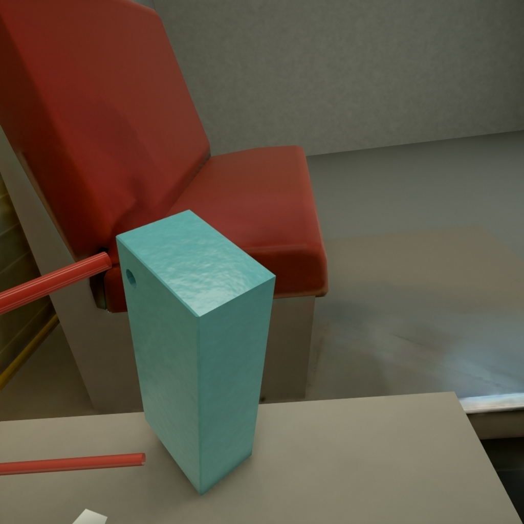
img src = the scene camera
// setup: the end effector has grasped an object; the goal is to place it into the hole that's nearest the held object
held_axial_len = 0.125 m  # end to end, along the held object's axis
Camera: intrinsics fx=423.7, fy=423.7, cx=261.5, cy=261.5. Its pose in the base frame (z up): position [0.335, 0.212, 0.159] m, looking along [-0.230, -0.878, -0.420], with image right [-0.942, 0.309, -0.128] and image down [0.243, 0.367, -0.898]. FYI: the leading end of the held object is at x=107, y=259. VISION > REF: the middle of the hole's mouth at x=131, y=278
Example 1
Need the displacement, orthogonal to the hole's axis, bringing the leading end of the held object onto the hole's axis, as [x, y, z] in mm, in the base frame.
[0.6, -1.4, -9.7]
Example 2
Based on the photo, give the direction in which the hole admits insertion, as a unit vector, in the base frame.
[-0.92, -0.40, 0.00]
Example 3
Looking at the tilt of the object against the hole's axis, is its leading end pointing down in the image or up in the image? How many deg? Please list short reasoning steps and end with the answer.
Leading end at x=107, y=259
20 mm back along its center line: x=41, y=287
If it were straight, that would be at x=40, y=285
The difference has a component of 1.6 px down in the image
At about 3.6 px/mm, that's 1.6 / 3.6 = 0.4 mm
Its back end leans asin(0.4 / 20) = 1° that way, so its leading end points up in the image
Answer: 1 degree up
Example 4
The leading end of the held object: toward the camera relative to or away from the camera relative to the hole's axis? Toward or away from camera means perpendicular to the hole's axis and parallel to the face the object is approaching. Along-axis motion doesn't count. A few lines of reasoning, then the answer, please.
Leading end at x=107, y=259, hole at x=131, y=278
Gap along the axis ≈ 6.0 mm
Pushed straight in, it lands at x=125, y=252
Its miss has a component of 5.2 px toward the camera
Scale that way ≈ 1.0 px/mm
Offset = 5.2 / 1.0 = 5.2 mm
Answer: Toward
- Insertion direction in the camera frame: [0.74, -0.37, 0.56]
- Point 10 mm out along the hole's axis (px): x=102, y=291
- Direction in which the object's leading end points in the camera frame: [0.72, -0.39, 0.57]
